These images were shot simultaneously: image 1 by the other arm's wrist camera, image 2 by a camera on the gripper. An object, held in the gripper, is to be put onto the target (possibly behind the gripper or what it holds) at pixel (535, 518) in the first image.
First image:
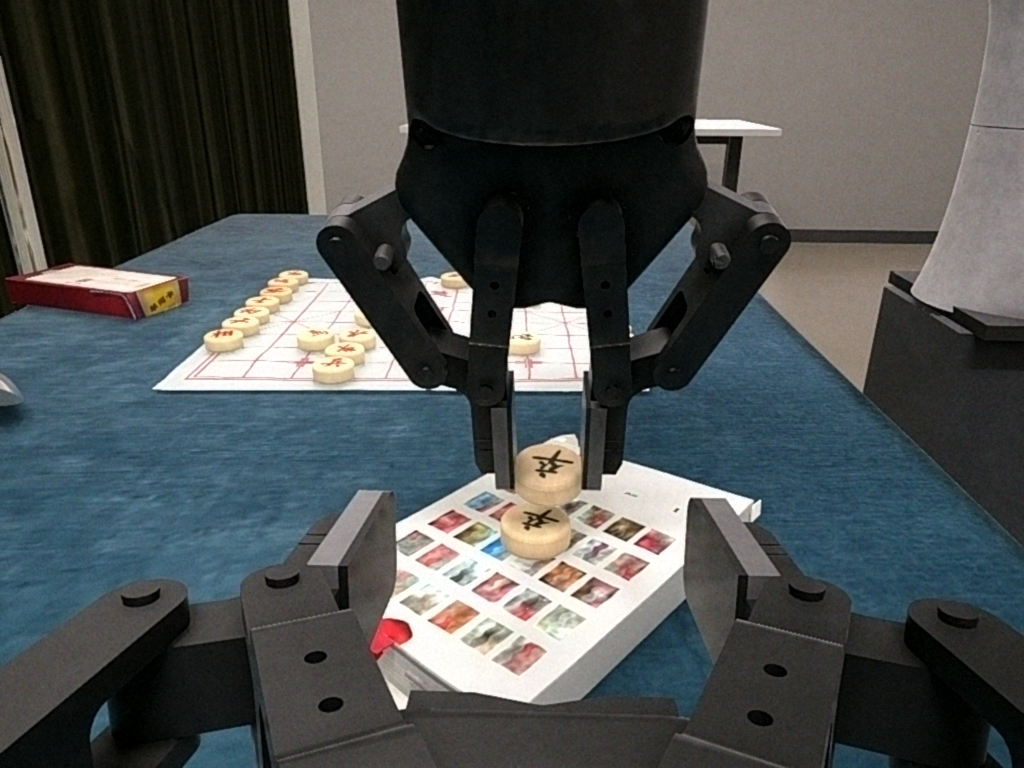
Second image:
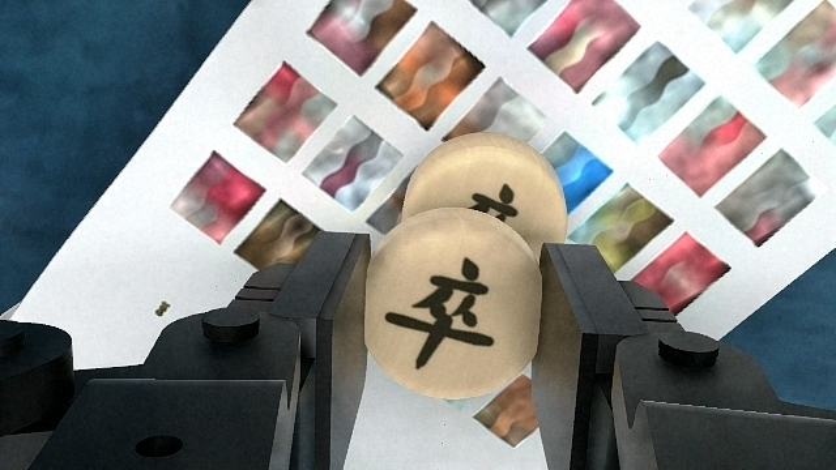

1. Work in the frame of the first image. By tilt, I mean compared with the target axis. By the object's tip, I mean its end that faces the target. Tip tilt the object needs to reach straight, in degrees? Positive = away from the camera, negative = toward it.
-10°
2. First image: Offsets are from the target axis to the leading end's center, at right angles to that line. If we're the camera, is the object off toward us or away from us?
away from us
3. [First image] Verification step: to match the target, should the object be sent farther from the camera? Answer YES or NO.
NO
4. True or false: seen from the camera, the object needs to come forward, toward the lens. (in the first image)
True
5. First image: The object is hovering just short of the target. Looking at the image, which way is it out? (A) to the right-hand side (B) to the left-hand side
A
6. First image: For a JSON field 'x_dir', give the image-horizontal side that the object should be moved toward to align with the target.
left
